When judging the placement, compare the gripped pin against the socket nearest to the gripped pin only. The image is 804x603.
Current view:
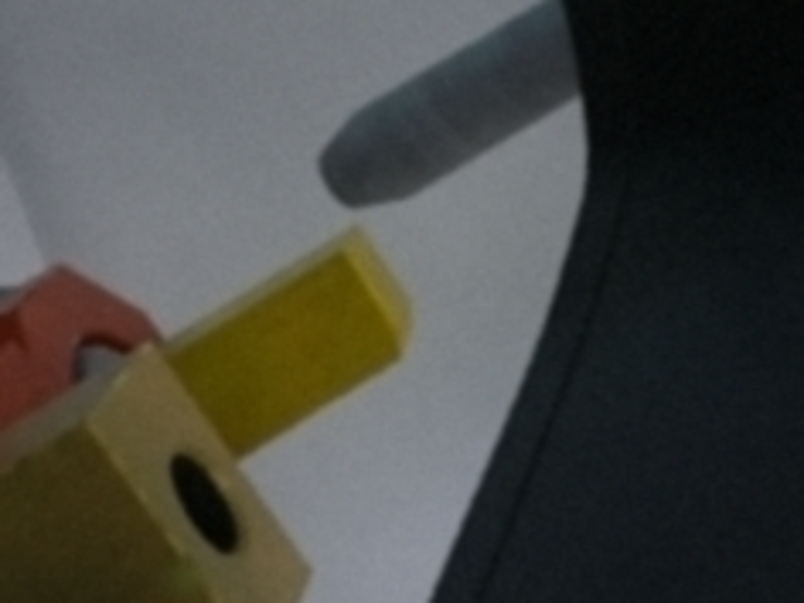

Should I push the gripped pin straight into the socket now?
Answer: Not yet. Swing the gripped pin's tail end 7° further from the camera, pivoting on its leading end. Move the gripped pin 16 mm toward the bottom of the picture and 8 mm further from the camera. Then guide it straight in.

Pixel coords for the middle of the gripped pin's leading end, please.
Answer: (336, 182)

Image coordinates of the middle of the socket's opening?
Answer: (208, 501)

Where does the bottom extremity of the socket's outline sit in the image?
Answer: (238, 550)

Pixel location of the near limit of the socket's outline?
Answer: (189, 516)

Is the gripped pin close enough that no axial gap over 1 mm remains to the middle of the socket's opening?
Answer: no

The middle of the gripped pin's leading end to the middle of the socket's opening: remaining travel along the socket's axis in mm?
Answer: 22 mm

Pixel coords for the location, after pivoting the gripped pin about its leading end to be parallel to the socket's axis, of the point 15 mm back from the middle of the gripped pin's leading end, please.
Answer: (514, 74)

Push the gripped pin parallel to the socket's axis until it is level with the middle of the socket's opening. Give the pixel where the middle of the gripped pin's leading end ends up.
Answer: (63, 347)
